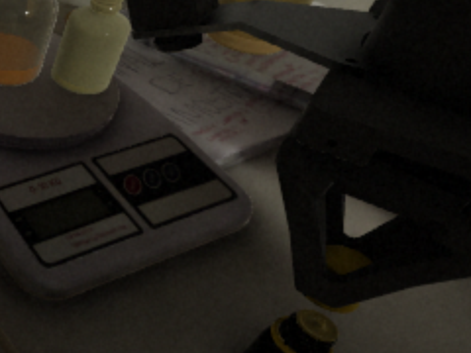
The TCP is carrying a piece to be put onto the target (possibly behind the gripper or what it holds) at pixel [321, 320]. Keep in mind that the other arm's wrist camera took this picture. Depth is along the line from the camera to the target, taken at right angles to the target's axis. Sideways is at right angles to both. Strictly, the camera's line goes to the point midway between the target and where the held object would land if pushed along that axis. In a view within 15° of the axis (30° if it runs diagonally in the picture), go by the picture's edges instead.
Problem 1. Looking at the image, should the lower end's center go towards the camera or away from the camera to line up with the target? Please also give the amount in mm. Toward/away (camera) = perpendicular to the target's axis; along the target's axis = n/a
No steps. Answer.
Away, 3.9 mm
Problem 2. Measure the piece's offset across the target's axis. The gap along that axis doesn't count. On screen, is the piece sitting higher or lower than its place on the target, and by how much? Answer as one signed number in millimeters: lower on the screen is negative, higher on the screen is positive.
+6.0 mm
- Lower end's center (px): (325, 290)
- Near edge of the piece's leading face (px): (313, 303)
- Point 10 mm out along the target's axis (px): (334, 308)
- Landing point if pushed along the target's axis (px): (302, 314)
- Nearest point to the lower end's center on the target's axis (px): (346, 297)
